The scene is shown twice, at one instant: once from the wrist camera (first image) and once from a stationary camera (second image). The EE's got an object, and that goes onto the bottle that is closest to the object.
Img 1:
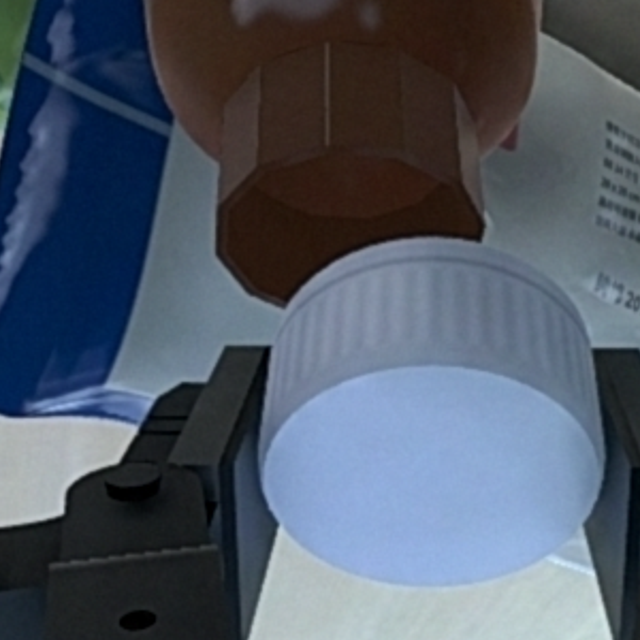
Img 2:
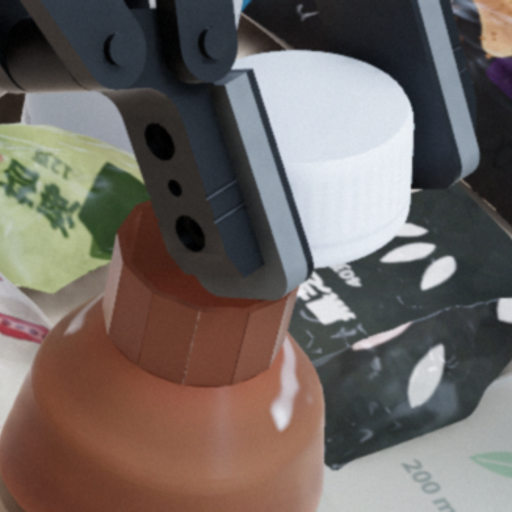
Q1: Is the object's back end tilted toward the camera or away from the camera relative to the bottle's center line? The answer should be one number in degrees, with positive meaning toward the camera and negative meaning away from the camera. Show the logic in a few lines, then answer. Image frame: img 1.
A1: If it were straight, the object would be seen about 55° from end-on
It's seen about 43° from end-on
Its back end leans 55 - 43 = 12° toward the camera, so its leading end points away from the camera
=> 12
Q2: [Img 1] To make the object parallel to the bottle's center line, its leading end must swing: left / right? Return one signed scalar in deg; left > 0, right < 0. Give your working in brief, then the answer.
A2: Leading end at x=432, y=356
20 mm back along its center line: x=431, y=480
If it were straight, that would be at x=441, y=500
The difference has a component of 9.5 px left
At about 8.97 px/mm, that's 9.5 / 8.97 = 1.1 mm
Its back end leans asin(1.1 / 20) = 3° that way, so its leading end points right
=> 3
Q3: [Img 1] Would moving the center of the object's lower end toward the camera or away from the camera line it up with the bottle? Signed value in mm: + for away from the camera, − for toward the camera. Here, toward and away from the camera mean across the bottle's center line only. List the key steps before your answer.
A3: Img 1: leading end at x=432, y=356, bottle at x=350, y=240
Img 2: leading end at x=296, y=208, bottle at x=210, y=250
Let g be the gap along the axis, d the offset away from img 1's camera, and s the offset to the right in img 1
s ≈ 9.4 mm
In img 1 it looks 14.2 mm out along the axis: 0.76 g + 0.65 d - 0.03 s = 14.2
In img 2 it looks 10.5 mm out along the axis: 0.78 g - 0.35 d + 0.52 s = 10.5
Solving: g = 11.3 mm, d = 9.1 mm
=> -9.1
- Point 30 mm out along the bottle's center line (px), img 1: x=353, y=453
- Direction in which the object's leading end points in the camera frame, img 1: [-0.01, -0.66, 0.75]
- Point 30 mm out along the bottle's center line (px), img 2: x=242, y=114
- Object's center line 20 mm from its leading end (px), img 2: x=298, y=108
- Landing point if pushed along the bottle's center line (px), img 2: x=283, y=257
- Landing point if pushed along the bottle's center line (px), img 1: x=427, y=284
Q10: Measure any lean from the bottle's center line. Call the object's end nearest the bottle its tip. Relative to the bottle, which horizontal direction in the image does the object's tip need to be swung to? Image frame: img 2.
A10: Left
